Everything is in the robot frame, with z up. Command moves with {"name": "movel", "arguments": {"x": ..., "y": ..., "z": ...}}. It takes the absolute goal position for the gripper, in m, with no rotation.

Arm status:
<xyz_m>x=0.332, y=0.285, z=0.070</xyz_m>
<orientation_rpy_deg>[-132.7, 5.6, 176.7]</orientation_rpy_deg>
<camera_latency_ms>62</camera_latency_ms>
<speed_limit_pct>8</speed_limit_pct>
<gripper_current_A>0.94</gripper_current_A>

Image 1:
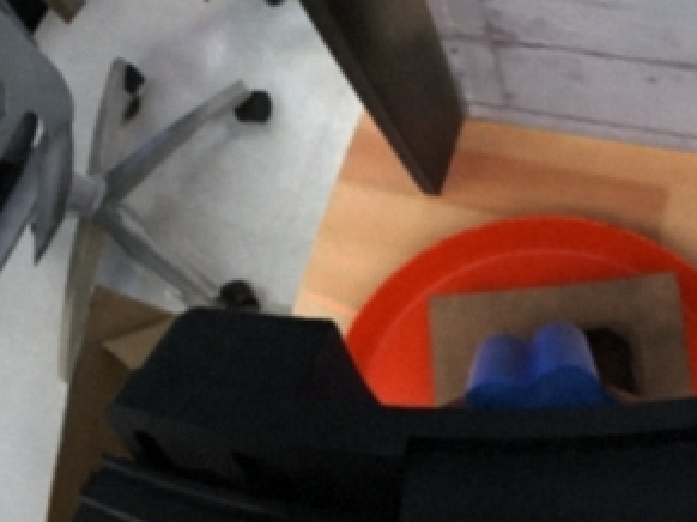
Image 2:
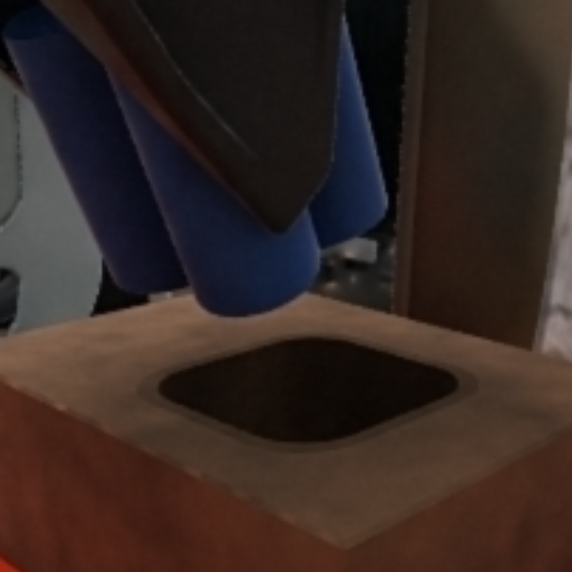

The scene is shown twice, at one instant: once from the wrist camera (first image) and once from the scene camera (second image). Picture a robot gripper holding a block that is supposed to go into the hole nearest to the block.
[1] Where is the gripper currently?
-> x=0.332, y=0.285, z=0.070
